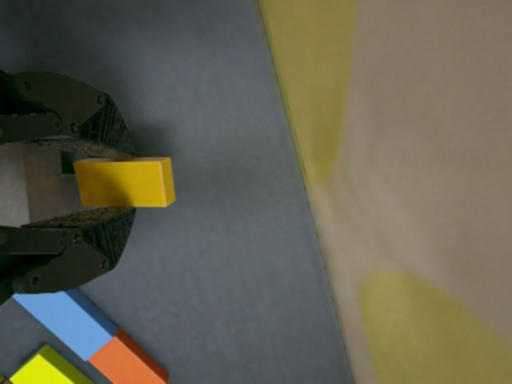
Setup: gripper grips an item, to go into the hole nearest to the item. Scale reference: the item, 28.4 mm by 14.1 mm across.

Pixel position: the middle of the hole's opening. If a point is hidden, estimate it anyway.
[70, 148]
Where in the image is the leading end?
[85, 181]
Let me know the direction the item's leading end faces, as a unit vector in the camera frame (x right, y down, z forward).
[-0.99, -0.01, 0.17]
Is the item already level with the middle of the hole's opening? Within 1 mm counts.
no
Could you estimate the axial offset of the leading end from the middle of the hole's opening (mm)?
11.2 mm
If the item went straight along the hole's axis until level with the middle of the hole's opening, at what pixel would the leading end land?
[68, 182]
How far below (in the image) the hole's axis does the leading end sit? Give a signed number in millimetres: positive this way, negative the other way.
21.5
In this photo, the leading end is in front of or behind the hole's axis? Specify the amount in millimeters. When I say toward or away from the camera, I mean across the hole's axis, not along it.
in front, 4.6 mm
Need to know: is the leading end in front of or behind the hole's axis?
in front
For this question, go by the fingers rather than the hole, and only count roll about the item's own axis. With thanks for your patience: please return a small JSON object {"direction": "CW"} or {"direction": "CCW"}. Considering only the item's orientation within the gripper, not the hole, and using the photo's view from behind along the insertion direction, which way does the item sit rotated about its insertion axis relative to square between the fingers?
{"direction": "CCW"}
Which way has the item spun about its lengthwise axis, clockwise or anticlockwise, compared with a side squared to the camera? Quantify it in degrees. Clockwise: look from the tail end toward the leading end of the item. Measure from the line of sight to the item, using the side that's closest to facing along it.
anticlockwise, 15°
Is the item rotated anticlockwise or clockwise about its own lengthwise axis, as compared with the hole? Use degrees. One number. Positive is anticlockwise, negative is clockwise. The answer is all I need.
11
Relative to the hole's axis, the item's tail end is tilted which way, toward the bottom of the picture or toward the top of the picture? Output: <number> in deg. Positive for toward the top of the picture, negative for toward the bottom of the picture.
-1
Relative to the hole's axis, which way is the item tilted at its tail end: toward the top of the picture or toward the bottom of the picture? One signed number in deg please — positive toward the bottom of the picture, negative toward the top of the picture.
1
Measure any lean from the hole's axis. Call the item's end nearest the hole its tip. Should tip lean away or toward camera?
toward
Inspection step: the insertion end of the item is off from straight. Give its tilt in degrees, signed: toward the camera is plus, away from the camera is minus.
-7°
